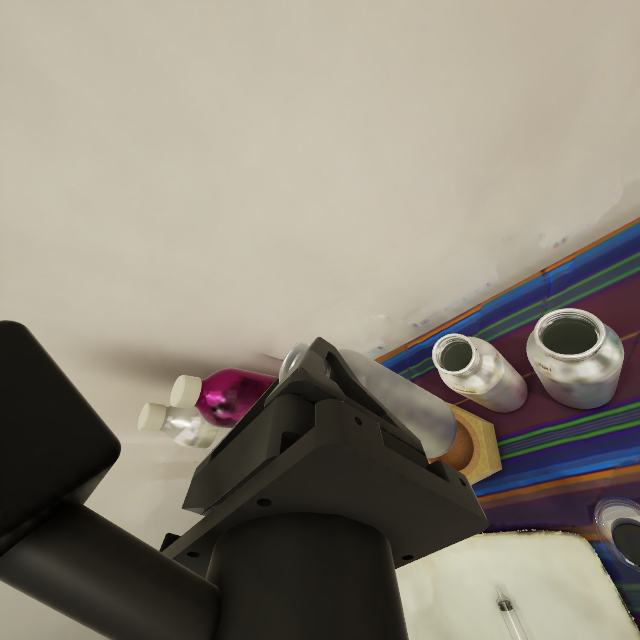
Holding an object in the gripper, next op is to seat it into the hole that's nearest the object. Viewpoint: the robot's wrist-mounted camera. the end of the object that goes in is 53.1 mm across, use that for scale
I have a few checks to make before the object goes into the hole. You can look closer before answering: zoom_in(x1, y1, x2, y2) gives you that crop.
zoom_in(370, 320, 560, 510)
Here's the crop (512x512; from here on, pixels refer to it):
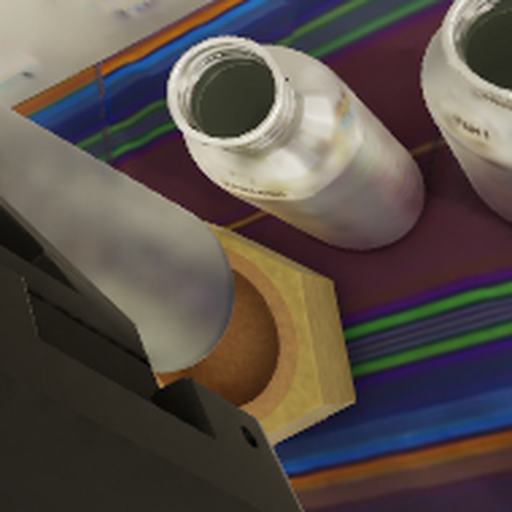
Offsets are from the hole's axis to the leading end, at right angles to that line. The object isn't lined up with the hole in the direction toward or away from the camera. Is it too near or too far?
Too near
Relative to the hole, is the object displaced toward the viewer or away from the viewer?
Toward the viewer
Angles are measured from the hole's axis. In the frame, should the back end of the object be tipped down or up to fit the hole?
down
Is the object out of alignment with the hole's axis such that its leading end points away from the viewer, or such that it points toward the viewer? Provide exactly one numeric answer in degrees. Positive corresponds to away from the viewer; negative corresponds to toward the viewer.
-5
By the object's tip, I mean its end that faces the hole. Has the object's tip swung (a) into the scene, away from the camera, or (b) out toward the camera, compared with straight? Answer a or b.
b
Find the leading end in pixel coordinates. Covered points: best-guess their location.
(155, 284)
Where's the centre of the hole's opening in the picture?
(203, 330)
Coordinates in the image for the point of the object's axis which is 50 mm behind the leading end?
(65, 246)
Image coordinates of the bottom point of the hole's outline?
(207, 408)
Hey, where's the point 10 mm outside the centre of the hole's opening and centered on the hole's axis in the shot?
(193, 329)
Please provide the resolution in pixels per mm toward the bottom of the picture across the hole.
2.6
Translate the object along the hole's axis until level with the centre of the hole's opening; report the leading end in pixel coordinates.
(247, 300)
